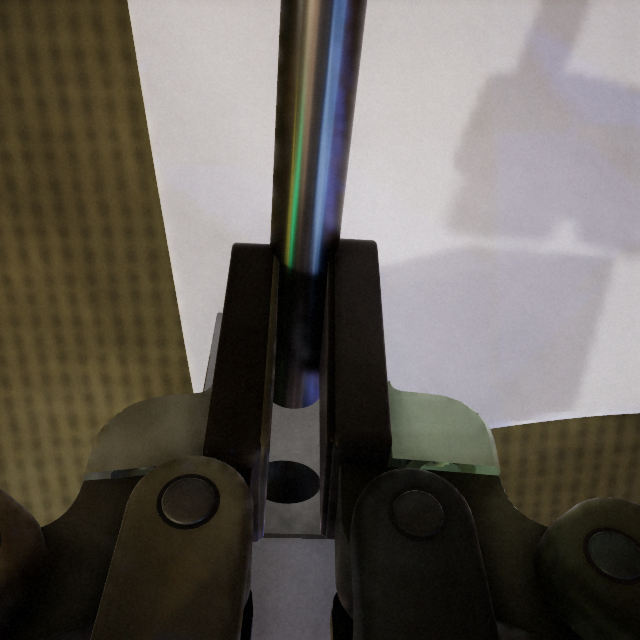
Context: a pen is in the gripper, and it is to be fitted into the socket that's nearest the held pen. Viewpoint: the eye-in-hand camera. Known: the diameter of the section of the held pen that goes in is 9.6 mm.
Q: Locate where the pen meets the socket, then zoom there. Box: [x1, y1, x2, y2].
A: [110, 240, 450, 580]
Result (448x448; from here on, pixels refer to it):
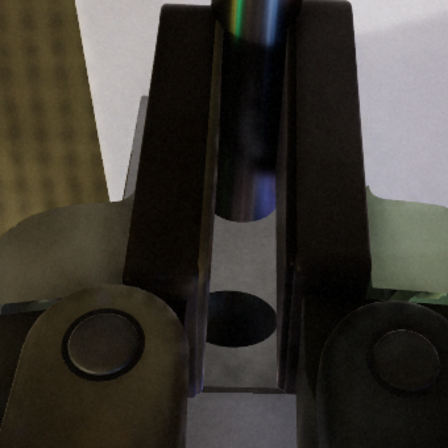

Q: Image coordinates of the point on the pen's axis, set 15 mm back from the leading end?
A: [248, 105]

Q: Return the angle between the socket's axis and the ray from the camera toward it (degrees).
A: 54°

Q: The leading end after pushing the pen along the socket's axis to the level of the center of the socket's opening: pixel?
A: [232, 301]

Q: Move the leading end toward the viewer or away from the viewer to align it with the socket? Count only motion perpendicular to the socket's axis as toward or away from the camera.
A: Toward

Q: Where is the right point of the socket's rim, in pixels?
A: [277, 321]

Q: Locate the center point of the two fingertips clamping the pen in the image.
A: [249, 73]

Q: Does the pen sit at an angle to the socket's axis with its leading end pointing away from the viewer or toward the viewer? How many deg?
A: Away, 15°

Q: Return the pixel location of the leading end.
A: [241, 199]

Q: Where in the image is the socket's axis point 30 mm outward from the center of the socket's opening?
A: [248, 102]

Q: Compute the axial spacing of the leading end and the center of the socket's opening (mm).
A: 15.3 mm
